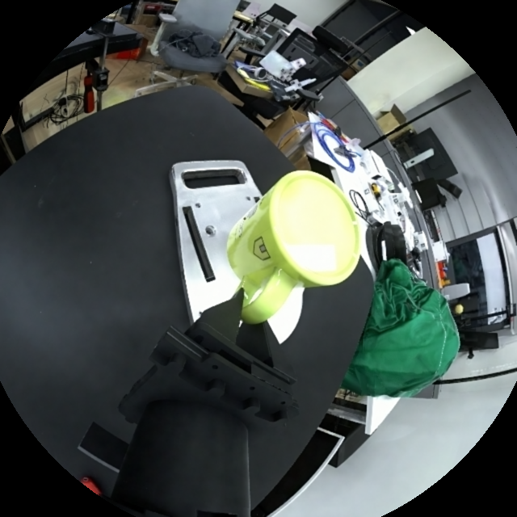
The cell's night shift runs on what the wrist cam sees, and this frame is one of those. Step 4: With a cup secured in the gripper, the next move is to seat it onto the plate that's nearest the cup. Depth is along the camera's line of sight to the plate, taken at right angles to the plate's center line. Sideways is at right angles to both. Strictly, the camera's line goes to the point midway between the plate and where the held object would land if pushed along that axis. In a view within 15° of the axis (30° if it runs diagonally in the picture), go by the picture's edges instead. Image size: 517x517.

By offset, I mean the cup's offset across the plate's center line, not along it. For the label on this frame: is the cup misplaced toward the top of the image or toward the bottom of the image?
Bottom

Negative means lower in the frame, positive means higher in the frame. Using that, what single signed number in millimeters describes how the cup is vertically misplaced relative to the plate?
-18.7 mm

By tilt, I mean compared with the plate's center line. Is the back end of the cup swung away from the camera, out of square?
No

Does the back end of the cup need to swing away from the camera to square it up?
Yes

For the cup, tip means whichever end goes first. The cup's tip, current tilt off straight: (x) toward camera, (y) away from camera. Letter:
y
